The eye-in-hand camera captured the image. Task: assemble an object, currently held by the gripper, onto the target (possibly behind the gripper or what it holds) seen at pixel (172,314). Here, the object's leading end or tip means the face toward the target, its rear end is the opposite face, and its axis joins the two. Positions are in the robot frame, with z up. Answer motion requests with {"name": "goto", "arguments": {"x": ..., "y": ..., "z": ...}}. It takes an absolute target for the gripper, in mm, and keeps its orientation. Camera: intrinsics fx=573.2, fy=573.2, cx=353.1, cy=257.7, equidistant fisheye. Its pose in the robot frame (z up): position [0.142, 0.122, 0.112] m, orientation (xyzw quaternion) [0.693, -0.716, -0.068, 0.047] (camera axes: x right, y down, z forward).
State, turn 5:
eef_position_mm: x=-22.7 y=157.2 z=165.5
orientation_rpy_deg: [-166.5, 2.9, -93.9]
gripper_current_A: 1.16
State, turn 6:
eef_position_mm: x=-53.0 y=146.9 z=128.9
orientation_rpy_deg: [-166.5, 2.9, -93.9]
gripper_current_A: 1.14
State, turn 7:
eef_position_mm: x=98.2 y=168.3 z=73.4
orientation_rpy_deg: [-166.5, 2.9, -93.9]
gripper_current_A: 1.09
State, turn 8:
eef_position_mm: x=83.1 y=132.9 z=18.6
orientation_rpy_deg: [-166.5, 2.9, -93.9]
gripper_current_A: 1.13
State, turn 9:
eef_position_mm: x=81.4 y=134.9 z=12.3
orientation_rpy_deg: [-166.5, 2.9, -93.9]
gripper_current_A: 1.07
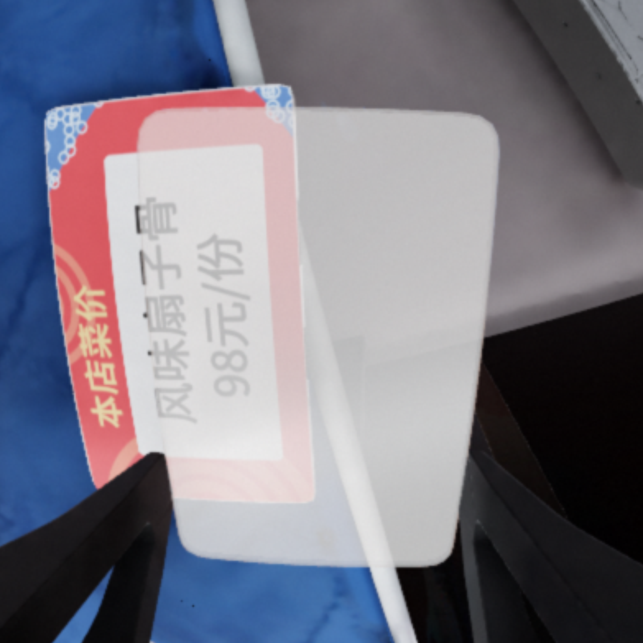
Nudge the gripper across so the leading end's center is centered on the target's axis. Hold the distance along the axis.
{"name": "goto", "arguments": {"x": 90.7, "y": 164.5, "z": 12.3}}
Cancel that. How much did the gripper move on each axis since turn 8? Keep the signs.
x=-1.7 y=2.0 z=-6.3
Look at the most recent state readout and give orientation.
[-166.5, 2.9, -93.9]
